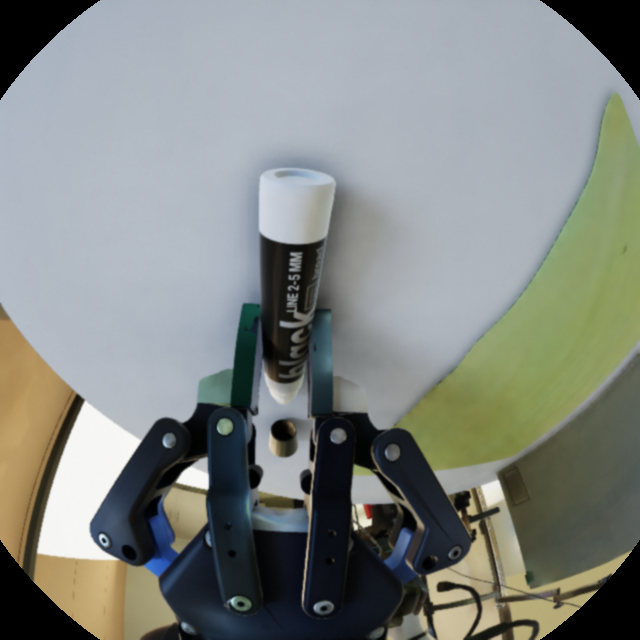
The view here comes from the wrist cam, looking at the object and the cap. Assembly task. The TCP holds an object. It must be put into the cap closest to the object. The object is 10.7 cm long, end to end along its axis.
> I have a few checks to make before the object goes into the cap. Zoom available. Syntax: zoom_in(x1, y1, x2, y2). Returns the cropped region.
zoom_in(210, 330, 360, 480)
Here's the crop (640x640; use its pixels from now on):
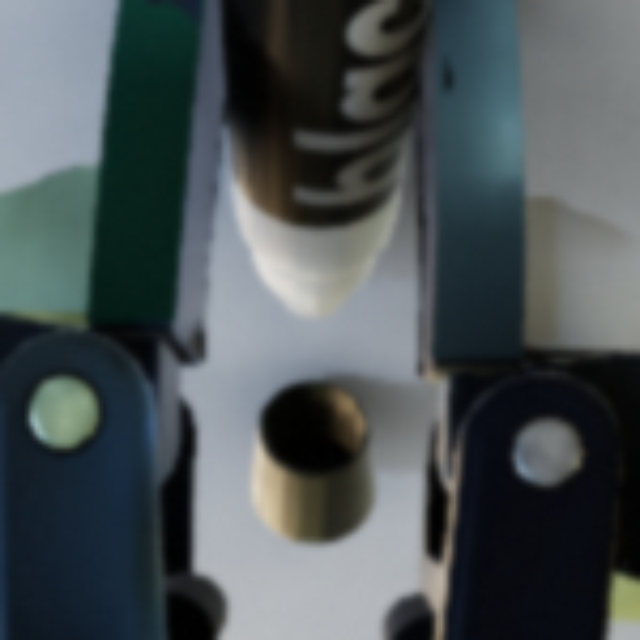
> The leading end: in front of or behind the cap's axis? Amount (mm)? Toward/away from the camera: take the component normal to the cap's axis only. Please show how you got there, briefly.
Leading end at [312, 289], cap at [314, 426]
Gap along the axis ≈ 32.7 mm
Pushed straight in, it lands at [311, 413]
Its miss has a component of 13.5 px away from the viewer
Scale that way ≈ 6.0 px/mm
Offset = 13.5 / 6.0 = 2.2 mm
Answer: 2.2 mm behind
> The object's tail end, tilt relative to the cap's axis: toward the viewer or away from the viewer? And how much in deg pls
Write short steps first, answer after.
If it were straight, the object would be seen about 34° from end-on
It's seen about 29° from end-on
Its tail end leans 34 - 29 = 5° toward the viewer, so its leading end points away from the viewer
Answer: 5 degrees toward
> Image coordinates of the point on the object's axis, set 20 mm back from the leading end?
[315, 199]
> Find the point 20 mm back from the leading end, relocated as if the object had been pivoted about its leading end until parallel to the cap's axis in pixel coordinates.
[314, 186]
